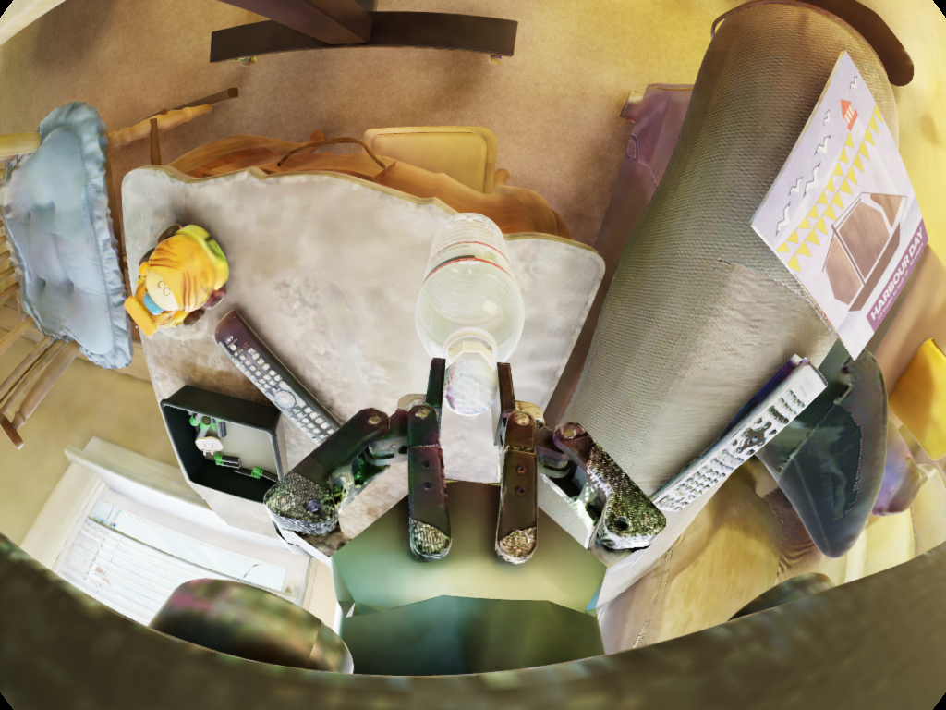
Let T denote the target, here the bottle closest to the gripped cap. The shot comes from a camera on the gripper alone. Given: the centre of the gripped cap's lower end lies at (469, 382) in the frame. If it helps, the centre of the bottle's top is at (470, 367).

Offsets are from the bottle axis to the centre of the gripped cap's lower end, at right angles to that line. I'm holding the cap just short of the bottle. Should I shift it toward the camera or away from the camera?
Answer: I should shift it toward the camera.

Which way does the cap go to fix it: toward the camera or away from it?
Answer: Toward the camera, 6 mm.

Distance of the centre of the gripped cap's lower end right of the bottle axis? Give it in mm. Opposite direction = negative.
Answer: -1

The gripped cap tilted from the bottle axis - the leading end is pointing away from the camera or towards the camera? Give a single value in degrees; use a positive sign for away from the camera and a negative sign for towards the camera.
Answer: 0.8

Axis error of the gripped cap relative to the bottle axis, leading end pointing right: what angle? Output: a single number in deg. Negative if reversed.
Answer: 0.1
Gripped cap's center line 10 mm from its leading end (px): (469, 395)
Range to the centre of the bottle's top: 19.2 cm
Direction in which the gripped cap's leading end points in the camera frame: [-0.01, -0.55, 0.84]
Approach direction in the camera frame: [-0.01, -0.56, 0.83]
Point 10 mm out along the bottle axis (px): (470, 380)
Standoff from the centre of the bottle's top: 4 mm
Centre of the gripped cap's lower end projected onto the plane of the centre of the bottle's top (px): (469, 377)
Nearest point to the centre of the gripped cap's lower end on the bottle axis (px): (470, 372)
